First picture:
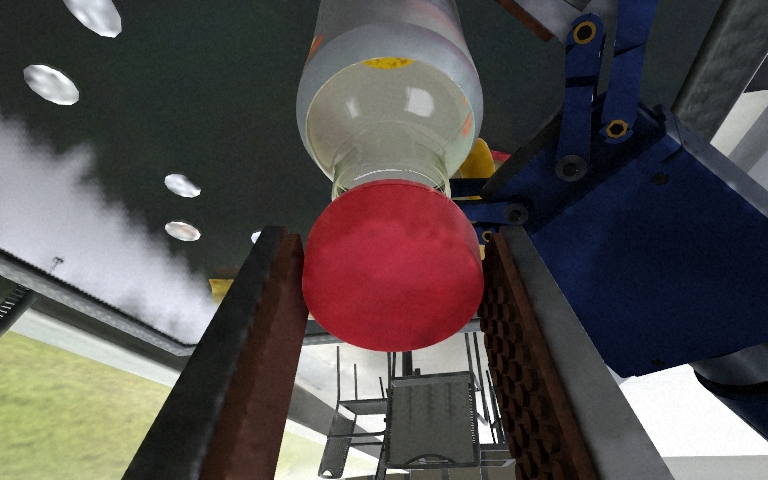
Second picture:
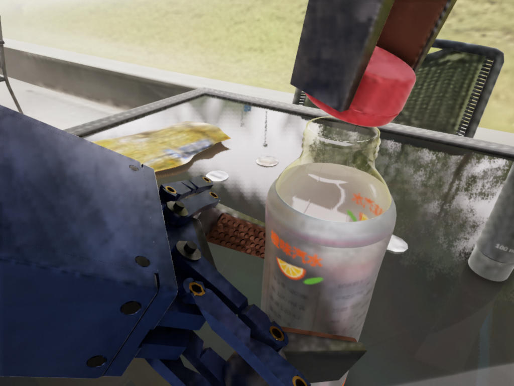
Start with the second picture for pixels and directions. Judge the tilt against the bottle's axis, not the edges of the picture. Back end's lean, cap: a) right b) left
a

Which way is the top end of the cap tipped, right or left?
It's tipped right.

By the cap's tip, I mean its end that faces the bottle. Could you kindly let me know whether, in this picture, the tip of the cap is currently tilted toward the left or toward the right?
The tip is tilted toward the left.

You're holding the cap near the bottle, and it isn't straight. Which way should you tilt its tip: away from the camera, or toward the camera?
toward

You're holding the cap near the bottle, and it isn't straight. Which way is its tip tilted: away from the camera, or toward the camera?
away

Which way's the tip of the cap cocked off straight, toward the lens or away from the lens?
Away
